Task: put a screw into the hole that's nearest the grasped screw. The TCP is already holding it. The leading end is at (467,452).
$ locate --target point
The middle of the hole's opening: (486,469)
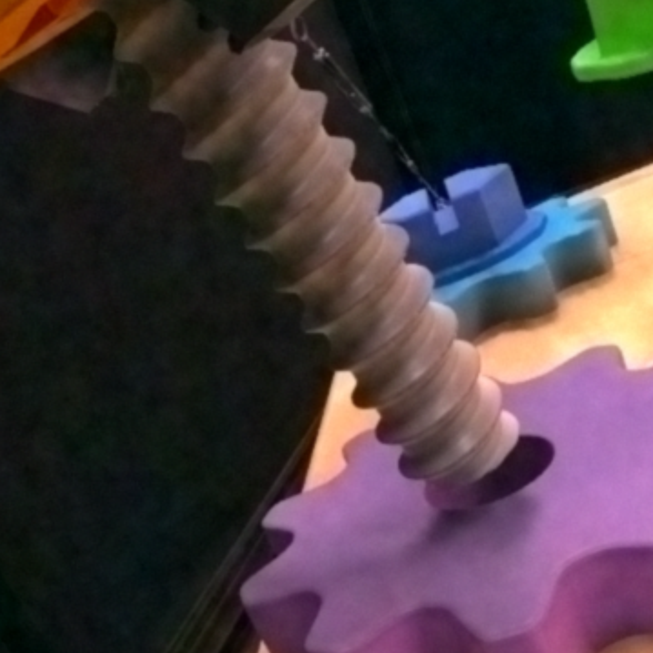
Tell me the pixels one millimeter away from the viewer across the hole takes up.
4.4

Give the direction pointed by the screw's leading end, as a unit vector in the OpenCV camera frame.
[0.53, 0.74, 0.42]

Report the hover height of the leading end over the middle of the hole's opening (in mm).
5 mm

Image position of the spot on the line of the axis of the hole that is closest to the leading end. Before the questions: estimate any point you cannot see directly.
(469,426)

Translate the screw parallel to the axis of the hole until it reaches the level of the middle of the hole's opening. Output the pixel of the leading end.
(485,498)

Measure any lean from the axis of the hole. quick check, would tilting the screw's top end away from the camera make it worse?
no

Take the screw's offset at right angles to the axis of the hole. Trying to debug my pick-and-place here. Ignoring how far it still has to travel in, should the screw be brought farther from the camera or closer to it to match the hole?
Farther

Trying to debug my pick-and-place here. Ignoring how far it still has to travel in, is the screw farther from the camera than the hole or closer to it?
Closer

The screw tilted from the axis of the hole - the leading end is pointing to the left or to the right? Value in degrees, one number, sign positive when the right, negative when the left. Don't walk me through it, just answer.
9

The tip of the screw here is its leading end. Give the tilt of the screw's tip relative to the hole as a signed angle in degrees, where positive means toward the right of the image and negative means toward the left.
+9°
